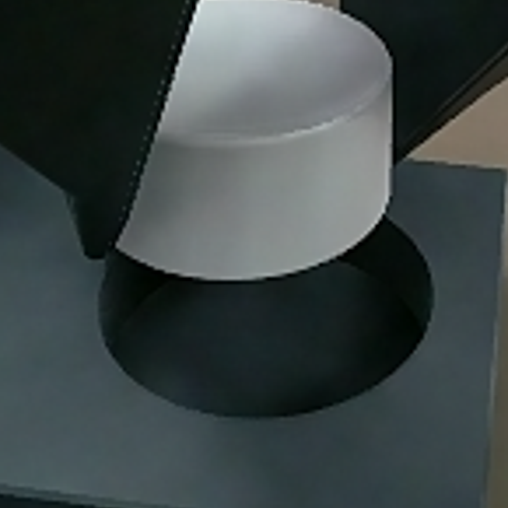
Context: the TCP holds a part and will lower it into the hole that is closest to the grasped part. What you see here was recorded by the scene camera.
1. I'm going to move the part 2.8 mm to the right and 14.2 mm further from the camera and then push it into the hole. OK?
No. That move goes the wrong way. Tilt the part's back end 3.0° nearer to the camera, pivoting on its bottom. Move the part 2.8 mm to the right and 14.2 mm nearer to the camera. Then push it straight in.

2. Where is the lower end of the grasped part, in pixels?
(243, 187)

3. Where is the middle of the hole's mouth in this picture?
(268, 288)

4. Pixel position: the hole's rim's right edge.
(431, 278)

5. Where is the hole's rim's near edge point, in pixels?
(274, 417)

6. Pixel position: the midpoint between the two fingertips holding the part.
(225, 173)

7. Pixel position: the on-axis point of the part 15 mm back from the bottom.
(239, 89)

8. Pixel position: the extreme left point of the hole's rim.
(97, 299)

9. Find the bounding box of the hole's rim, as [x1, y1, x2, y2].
[97, 187, 433, 417]

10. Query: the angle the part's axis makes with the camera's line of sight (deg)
55.4°

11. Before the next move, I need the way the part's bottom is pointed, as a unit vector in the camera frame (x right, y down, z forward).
[-0.04, 0.86, 0.50]

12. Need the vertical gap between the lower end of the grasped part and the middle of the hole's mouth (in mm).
5.3 mm

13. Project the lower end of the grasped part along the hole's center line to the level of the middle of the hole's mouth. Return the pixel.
(244, 218)
